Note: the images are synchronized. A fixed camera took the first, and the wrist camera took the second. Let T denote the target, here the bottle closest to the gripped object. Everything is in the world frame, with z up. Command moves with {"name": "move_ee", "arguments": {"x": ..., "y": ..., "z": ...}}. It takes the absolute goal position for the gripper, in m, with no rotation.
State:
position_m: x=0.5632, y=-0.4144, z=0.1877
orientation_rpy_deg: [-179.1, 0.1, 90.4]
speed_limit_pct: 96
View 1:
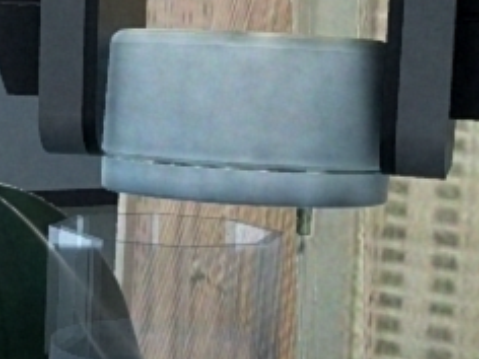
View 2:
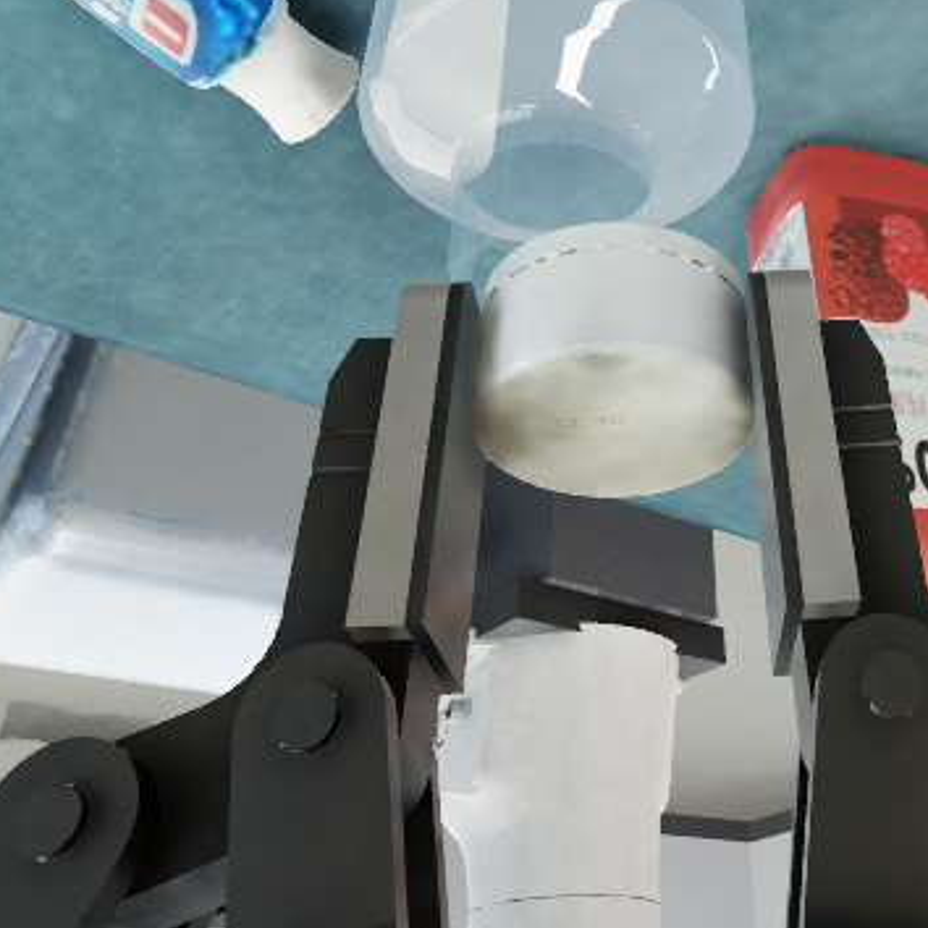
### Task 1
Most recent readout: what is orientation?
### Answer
[-179.1, 0.1, 90.4]
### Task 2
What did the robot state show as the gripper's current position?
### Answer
x=0.5632, y=-0.4144, z=0.1877
